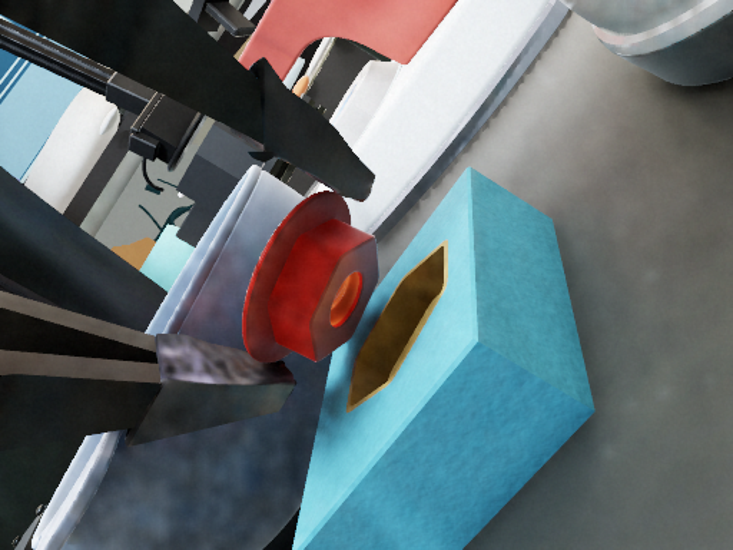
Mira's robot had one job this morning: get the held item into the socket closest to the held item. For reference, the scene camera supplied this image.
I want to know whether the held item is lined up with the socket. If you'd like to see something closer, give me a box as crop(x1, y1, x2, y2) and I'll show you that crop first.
crop(240, 180, 530, 470)
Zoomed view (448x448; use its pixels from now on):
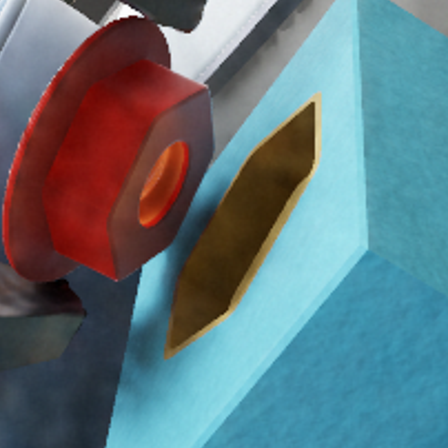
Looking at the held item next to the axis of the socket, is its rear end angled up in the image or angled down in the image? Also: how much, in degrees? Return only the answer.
Down, 5°
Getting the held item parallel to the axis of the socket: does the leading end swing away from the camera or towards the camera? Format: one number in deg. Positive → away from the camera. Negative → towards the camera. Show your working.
If it were straight, the held item would be seen about 79° from end-on
It's seen about 111° from end-on
Its rear end leans 111 - 79 = 32° away from the camera, so its leading end points towards the camera
Answer: 32
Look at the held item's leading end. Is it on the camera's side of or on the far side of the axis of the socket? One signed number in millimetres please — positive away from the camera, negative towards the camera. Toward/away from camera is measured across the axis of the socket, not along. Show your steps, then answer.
Leading end at (165, 184), socket at (242, 224)
Gap along the axis ≈ 7.7 mm
Pushed straight in, it lands at (216, 214)
Its miss has a component of 27.1 px away from the camera
Scale that way ≈ 1.93 px/mm
Offset = 27.1 / 1.93 = 14.0 mm
Answer: 14.0
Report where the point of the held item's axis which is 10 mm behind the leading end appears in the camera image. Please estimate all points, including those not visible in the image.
(99, 154)
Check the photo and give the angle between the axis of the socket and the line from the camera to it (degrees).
76°
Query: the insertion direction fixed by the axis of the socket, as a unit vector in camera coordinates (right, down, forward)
[0.84, 0.50, 0.19]
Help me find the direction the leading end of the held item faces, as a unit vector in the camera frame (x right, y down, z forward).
[0.85, 0.38, -0.36]
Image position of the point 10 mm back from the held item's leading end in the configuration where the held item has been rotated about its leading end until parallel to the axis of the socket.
(97, 144)
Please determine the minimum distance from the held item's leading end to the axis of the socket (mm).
14.1 mm
